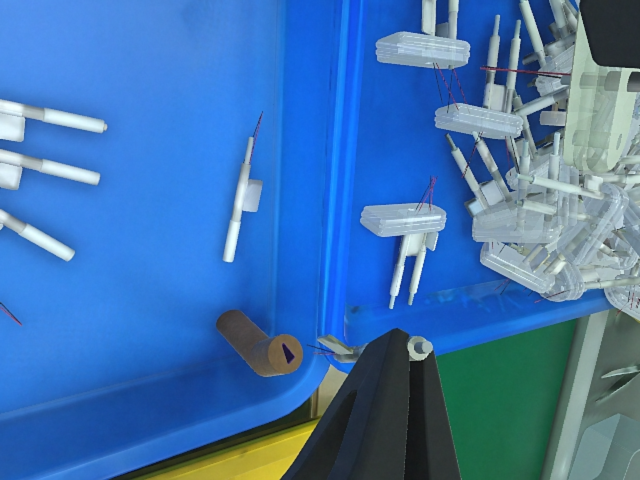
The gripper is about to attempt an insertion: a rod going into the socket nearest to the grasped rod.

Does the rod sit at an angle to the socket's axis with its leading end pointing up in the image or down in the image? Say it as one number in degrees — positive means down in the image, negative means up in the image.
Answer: -1
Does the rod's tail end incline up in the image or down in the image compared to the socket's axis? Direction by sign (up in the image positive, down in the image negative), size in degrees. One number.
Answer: -1
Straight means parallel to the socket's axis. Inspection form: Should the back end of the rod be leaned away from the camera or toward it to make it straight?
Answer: The back end should be leaned 13° away from the camera.
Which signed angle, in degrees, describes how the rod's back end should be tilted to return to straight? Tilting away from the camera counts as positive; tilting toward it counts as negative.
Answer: +13°
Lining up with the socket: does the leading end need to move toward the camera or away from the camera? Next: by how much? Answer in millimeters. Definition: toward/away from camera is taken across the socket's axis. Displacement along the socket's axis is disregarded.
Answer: 2.9 mm away
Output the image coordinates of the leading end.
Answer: (309, 349)
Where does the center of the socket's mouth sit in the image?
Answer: (285, 353)
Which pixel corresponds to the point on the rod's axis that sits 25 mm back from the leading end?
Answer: (330, 345)
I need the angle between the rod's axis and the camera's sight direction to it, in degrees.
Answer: 15
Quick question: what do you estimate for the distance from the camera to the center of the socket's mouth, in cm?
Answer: 20.1 cm
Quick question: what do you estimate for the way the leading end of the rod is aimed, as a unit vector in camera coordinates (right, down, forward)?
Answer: [-0.28, 0.26, 0.92]
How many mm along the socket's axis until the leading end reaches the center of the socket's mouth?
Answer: 26.7 mm
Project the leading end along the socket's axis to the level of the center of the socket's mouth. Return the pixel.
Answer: (279, 356)
